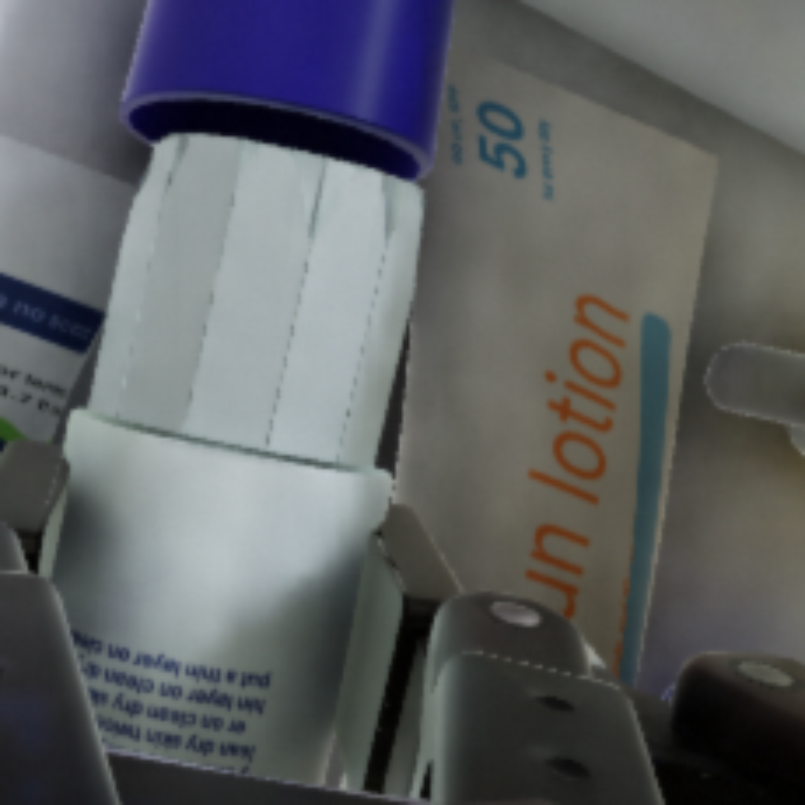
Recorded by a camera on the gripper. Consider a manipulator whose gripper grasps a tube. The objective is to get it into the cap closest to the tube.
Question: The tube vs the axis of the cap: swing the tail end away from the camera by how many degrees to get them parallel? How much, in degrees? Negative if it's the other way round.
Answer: -4
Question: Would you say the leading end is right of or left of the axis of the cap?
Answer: right
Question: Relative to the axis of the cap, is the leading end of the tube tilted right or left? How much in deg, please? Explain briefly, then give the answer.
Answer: Leading end at [286, 169]
50 mm back along its center line: [191, 616]
If it were straight, that would be at [192, 621]
The difference has a component of 1.9 px left
At about 9.03 px/mm, that's 1.9 / 9.03 = 0.2 mm
Its tail end leans asin(0.2 / 50) = 0° that way
Final answer: 0 degrees
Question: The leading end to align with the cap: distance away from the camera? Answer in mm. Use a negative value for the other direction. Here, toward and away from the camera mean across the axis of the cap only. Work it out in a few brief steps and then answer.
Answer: Leading end at [286, 169], cap at [272, 145]
Gap along the axis ≈ 4.2 mm
Pushed straight in, it lands at [294, 131]
Its miss has a component of 17.5 px towards the camera
Scale that way ≈ 2.18 px/mm
Offset = 17.5 / 2.18 = 8.0 mm
Final answer: 8.0
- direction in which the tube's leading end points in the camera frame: [0.20, -0.97, -0.12]
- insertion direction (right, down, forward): [0.20, -0.98, -0.05]
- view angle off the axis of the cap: 77 degrees
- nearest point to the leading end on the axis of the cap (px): [265, 181]
